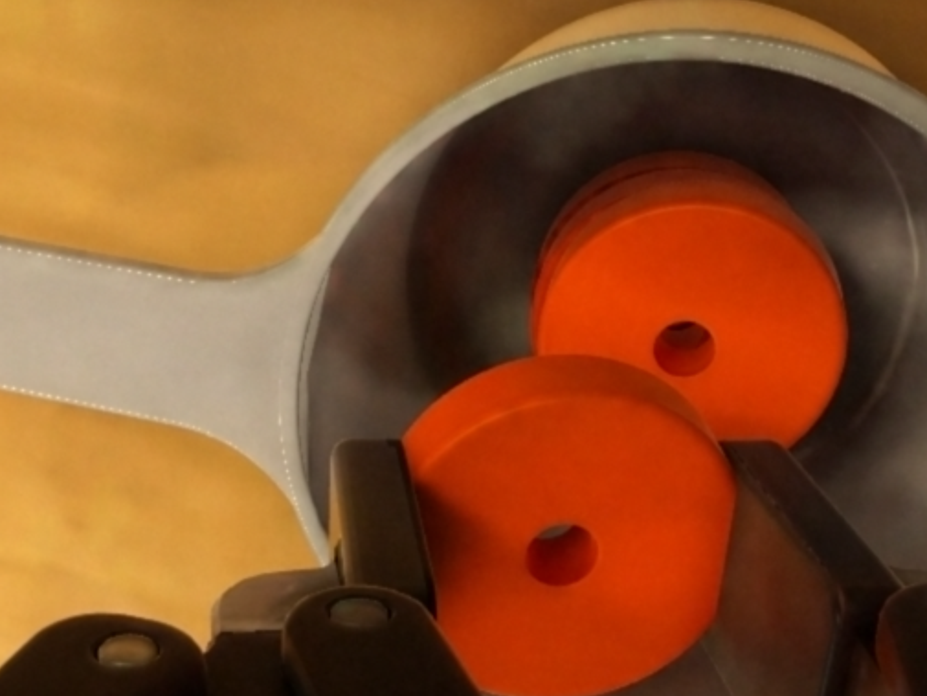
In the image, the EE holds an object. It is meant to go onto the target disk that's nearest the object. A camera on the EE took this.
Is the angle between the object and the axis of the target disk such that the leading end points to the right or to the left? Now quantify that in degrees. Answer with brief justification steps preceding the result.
Leading end at (548, 509)
10 mm back along its center line: (565, 558)
If it were straight, that would be at (539, 552)
The difference has a component of 26.4 px to the right
At about 10.03 px/mm, that's 26.4 / 10.03 = 2.6 mm
Its rear end leans asin(2.6 / 10) = 15° that way, so its leading end points to the left
=> 15° left

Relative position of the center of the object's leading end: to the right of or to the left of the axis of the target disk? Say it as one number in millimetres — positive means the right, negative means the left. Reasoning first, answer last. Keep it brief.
Leading end at (548, 509), target disk at (688, 348)
Gap along the axis ≈ 38.1 mm
Pushed straight on, it lands at (577, 377)
Its miss has a component of 105.8 px to the left
Scale that way ≈ 8.21 px/mm
Offset = 105.8 / 8.21 = 12.9 mm
=> -12.9

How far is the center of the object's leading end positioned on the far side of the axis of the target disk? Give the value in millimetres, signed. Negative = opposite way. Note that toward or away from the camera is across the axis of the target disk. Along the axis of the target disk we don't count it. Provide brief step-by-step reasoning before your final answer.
Leading end at (548, 509), target disk at (688, 348)
Gap along the axis ≈ 38.1 mm
Pushed straight on, it lands at (577, 377)
Its miss has a component of 40.8 px further from the camera
Scale that way ≈ 7.54 px/mm
Offset = 40.8 / 7.54 = 5.4 mm
=> 5.4

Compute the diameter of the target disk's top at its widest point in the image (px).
312

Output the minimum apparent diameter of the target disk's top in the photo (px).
279

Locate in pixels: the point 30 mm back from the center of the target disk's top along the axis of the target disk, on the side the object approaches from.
(681, 447)

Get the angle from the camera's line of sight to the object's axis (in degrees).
31
